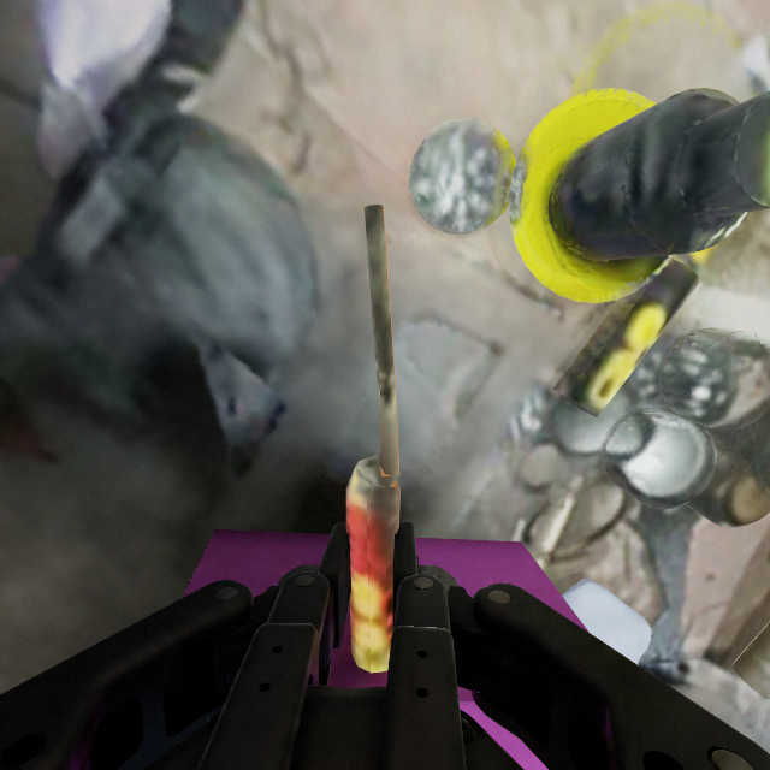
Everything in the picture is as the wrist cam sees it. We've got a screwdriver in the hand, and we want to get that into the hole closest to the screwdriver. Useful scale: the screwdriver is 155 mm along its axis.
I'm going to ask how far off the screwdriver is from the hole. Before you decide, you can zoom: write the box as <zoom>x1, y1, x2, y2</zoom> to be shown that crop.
<zoom>240, 520, 490, 770</zoom>
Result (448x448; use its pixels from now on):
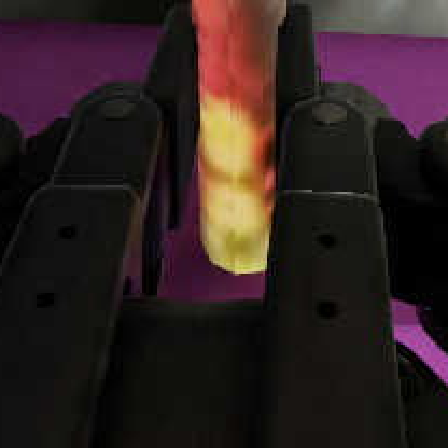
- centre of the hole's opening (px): (243, 231)
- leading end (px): (245, 237)
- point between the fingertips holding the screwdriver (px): (241, 53)
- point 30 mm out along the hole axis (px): (259, 105)
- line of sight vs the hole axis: 48°
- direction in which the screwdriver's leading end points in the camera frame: [0.02, 0.97, 0.23]
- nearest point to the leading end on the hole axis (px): (244, 221)
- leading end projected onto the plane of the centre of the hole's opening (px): (244, 246)
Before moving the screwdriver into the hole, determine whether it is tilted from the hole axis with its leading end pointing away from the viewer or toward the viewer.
away
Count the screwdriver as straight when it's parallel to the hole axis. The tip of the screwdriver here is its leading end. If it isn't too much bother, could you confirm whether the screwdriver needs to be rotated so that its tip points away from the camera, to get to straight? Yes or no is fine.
No
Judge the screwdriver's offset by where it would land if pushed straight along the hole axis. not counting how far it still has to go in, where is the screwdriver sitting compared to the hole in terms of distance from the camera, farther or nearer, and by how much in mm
nearer, 4.0 mm
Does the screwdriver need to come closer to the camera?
No.
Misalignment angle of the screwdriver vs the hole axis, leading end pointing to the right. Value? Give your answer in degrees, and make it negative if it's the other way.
8
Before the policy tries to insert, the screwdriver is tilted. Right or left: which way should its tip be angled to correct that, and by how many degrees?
Left, 8 degrees
